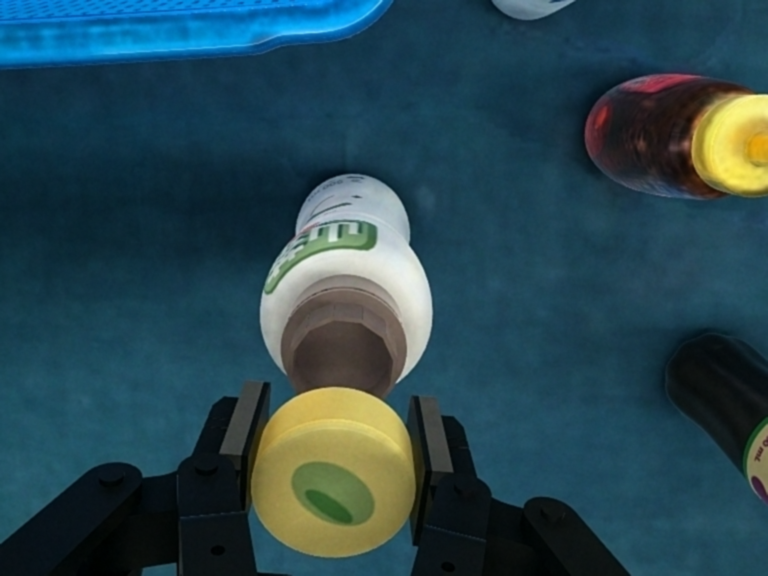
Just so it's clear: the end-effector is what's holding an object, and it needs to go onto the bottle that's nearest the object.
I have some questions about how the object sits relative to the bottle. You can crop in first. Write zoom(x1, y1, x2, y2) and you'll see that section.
zoom(120, 196, 500, 576)
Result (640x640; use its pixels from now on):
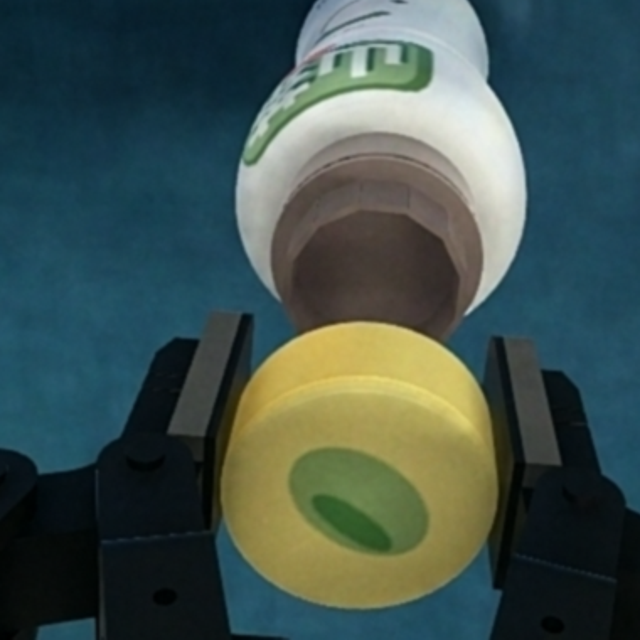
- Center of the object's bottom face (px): (363, 430)

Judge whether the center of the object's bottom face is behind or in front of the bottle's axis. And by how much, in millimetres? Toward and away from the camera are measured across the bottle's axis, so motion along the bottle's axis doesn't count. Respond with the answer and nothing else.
9.3 mm behind

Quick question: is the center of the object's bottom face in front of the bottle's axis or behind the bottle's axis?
Behind
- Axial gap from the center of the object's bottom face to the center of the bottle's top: 34.5 mm
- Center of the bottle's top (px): (374, 290)
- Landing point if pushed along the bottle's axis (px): (371, 336)
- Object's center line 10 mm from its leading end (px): (361, 469)

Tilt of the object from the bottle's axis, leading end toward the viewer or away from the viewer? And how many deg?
4.3 degrees toward

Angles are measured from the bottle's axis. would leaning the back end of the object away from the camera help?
no
